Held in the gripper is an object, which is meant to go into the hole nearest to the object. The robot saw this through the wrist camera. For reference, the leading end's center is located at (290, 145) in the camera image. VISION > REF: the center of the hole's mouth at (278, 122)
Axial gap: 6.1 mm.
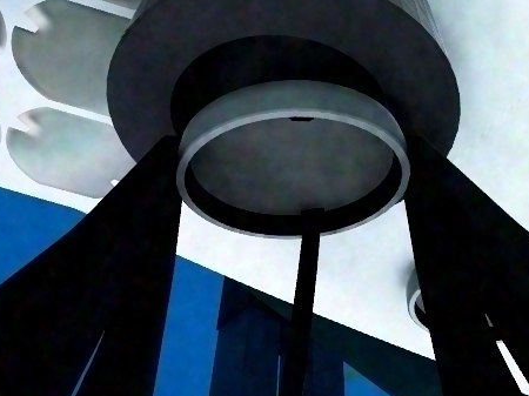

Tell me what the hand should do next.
Swing the object's back end 6° left and 7° closer to the camera, pivoting on its leading end. Move the object 3 mm left. Then guide it straight in.
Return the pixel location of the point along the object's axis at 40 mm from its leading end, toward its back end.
(303, 373)
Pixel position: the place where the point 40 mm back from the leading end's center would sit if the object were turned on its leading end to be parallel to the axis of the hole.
(279, 359)
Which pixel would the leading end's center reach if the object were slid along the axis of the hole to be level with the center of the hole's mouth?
(291, 123)
